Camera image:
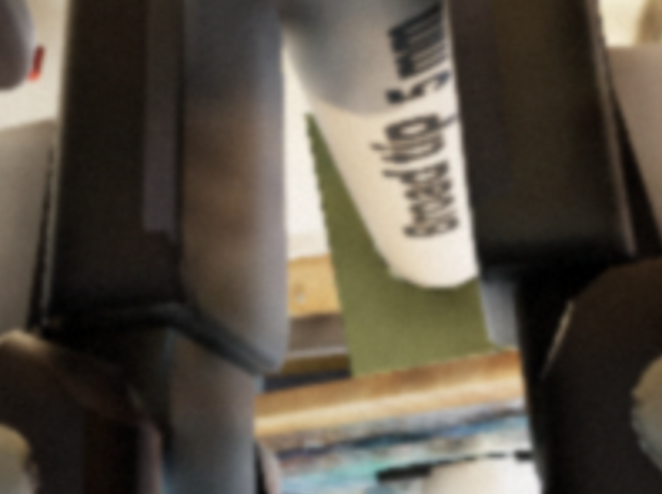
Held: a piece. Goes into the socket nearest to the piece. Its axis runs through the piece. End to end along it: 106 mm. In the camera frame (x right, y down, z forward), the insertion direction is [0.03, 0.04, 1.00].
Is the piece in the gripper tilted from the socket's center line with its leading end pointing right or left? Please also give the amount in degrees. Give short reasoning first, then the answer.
Leading end at x=438, y=225
50 mm back along its center line: x=395, y=60
If it were straight, that would be at x=431, y=247
The difference has a component of 37.0 px left
At about 10.87 px/mm, that's 37.0 / 10.87 = 3.4 mm
Its back end leans asin(3.4 / 50) = 4° that way, so its leading end points right
So: right, 4°
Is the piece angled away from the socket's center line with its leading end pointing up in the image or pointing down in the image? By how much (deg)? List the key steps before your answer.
Leading end at x=438, y=225
50 mm back along its center line: x=395, y=60
If it were straight, that would be at x=431, y=247
The difference has a component of 187.9 px up in the image
At about 10.86 px/mm, that's 187.9 / 10.86 = 17.3 mm
Its back end leans asin(17.3 / 50) = 20° that way, so its leading end points down in the image
So: down, 20°
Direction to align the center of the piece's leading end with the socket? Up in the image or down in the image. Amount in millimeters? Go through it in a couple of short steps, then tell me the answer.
Leading end at x=438, y=225, socket at x=437, y=228
Gap along the axis ≈ 6.4 mm
Pushed straight in, it lands at x=438, y=224
Its miss has a component of 4.2 px up in the image
Scale that way ≈ 6.75 px/mm
Offset = 4.2 / 6.75 = 0.6 mm
So: down, 0.6 mm
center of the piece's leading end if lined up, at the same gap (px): x=436, y=230
